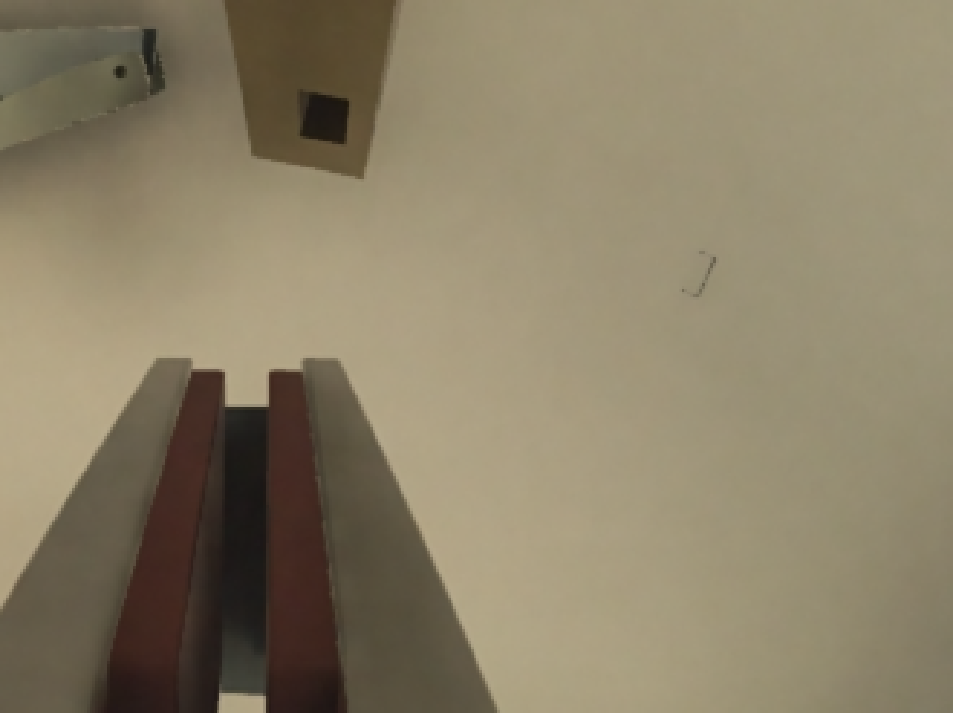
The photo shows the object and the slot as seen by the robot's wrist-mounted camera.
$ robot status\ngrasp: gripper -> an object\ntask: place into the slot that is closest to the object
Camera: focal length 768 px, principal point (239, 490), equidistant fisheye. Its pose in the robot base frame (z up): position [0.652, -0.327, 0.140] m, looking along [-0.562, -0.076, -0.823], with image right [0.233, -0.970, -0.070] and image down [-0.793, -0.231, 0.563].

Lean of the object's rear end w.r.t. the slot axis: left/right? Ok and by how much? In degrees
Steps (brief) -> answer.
Leading end at (253, 408)
20 mm back along its center line: (251, 618)
If it were straight, that would be at (203, 614)
The difference has a component of 47.4 px right
At about 10.47 px/mm, that's 47.4 / 10.47 = 4.5 mm
Its rear end leans asin(4.5 / 20) = 13° that way, so its leading end points left
=> right, 13°
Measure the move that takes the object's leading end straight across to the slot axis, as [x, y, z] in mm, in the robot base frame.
[-2.5, -0.3, -4.0]
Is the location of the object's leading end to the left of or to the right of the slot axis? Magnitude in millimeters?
0.0 mm
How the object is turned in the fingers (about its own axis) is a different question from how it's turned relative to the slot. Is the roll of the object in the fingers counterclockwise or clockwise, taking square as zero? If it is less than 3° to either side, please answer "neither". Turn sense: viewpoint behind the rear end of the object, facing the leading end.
counterclockwise
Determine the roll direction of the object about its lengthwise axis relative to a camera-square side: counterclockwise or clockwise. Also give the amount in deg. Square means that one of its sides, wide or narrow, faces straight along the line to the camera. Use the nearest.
counterclockwise, 8°
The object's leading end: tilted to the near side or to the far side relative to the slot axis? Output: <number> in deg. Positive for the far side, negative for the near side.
-1
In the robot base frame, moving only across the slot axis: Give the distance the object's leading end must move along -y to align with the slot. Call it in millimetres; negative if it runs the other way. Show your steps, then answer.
Move right ≈ 0.0 mm, along [0.04, -1.00, 0.06]
Move to the far side ≈ 4.7 mm, along [-0.53, -0.07, -0.85]
y: 0.0 × -1.0 + 4.7 × -0.07 = -0.3 mm
=> 0.3
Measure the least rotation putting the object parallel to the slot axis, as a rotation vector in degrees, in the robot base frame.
[-7, 0, -11]
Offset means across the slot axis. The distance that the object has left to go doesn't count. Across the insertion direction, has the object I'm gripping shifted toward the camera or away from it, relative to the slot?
It has shifted toward the camera.
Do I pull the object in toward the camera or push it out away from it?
Push it out away from the camera, 4.7 mm.
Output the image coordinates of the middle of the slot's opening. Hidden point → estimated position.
(323, 119)
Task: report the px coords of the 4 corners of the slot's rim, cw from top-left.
(298, 89), (349, 100), (344, 145), (299, 136)
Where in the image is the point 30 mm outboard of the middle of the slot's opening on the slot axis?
(258, 385)
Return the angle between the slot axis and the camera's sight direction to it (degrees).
64°
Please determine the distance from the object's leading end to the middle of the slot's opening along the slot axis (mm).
32.7 mm
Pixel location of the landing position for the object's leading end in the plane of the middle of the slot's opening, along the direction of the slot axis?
(328, 100)
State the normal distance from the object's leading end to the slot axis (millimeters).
4.7 mm
